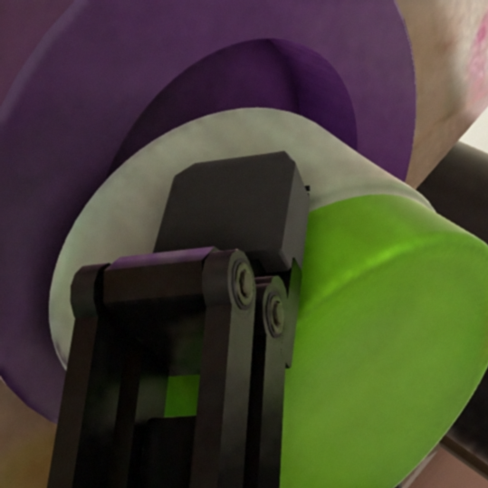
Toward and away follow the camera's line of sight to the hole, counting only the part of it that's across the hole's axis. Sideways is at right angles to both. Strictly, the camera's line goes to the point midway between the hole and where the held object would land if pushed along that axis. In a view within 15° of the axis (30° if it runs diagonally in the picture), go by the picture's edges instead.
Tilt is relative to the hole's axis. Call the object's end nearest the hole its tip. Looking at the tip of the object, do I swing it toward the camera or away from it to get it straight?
Toward
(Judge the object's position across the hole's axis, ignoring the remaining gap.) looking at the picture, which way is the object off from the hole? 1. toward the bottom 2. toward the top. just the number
1
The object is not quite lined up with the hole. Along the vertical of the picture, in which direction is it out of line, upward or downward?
Downward
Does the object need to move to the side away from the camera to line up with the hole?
Yes
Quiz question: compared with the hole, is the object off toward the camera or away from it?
Toward it
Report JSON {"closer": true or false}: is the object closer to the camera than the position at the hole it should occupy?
{"closer": true}
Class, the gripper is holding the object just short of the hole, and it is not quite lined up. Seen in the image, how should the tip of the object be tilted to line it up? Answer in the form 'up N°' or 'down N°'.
down 7.9°
